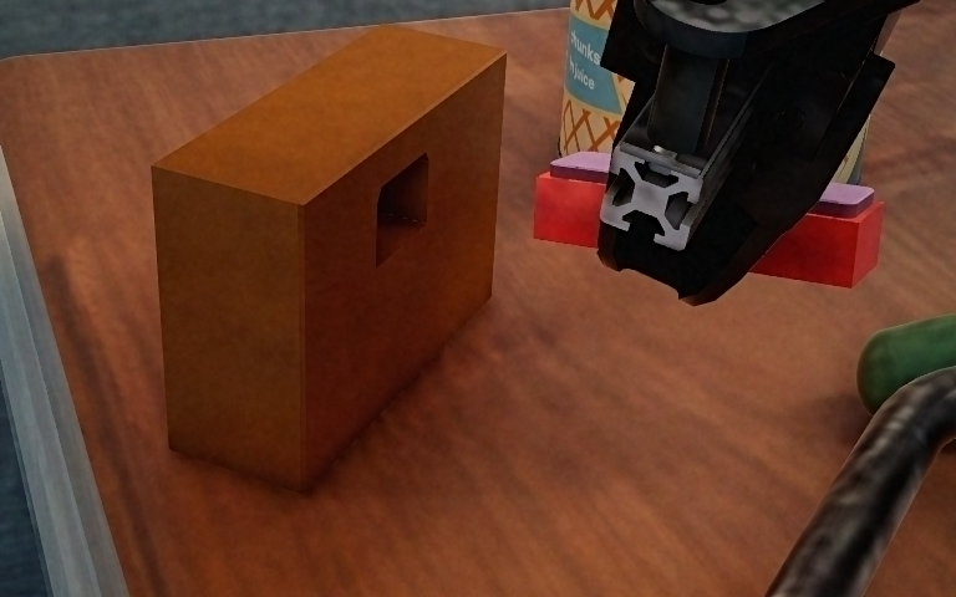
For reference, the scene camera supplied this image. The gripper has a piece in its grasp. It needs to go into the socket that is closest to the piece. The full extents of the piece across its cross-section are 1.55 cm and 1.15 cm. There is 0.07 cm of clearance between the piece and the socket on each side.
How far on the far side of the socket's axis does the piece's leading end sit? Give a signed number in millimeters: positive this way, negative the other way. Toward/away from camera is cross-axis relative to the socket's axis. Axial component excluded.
10
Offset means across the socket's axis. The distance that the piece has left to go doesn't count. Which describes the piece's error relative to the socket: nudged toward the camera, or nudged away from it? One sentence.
It's nudged away from the camera.
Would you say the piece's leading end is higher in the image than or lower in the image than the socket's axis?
higher
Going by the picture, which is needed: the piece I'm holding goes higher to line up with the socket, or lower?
lower
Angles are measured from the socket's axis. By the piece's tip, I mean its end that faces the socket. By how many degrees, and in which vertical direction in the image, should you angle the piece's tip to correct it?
5.1° up
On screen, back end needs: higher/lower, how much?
Lower, 5.1°
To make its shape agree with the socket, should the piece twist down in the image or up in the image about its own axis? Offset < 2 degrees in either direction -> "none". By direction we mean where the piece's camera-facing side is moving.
down
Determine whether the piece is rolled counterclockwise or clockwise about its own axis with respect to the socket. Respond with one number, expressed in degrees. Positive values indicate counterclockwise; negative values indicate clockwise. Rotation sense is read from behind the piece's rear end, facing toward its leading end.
-12.7
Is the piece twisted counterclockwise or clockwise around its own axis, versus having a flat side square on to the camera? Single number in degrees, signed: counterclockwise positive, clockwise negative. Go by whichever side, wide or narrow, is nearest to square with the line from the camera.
12.5
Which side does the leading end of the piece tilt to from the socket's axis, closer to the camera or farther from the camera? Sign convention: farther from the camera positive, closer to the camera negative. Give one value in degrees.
5.0
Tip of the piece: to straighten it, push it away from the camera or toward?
Toward
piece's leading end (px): (556, 192)
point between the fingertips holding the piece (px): (700, 242)
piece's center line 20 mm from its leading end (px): (680, 210)
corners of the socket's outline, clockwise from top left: (377, 190), (429, 149), (426, 223), (375, 268)
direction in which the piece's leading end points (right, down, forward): [-0.89, -0.16, 0.42]
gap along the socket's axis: 20 mm
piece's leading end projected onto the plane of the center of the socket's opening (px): (440, 164)
